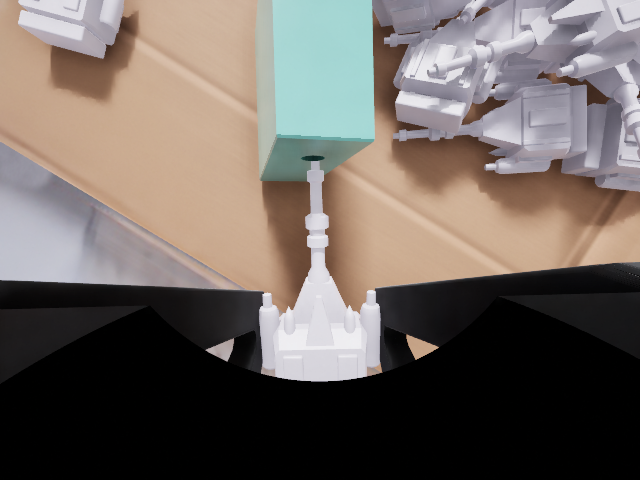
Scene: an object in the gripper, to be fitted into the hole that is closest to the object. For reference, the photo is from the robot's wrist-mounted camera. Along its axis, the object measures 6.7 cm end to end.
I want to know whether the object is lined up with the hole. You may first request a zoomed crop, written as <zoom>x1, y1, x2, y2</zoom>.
<zoom>230, 110, 400, 280</zoom>
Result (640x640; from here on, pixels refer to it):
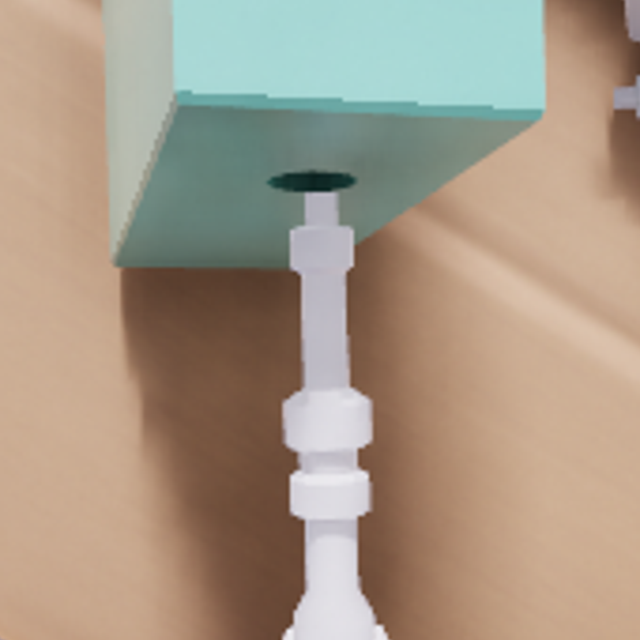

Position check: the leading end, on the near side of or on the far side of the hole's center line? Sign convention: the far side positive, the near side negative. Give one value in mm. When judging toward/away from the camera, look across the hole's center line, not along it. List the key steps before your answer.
Leading end at x=320, y=192, hole at x=312, y=182
Gap along the axis ≈ 2.0 mm
Pushed straight in, it lands at x=319, y=163
Its miss has a component of 18.8 px to the near side
Scale that way ≈ 3.3 px/mm
Offset = 18.8 / 3.3 = 5.7 mm
Answer: -5.7

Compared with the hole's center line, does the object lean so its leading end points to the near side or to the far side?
near side
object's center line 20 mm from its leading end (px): x=329, y=476
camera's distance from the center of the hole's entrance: 9.0 cm
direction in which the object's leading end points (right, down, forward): [-0.03, -0.98, -0.22]
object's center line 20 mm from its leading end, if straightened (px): x=328, y=482
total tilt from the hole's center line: 11 degrees
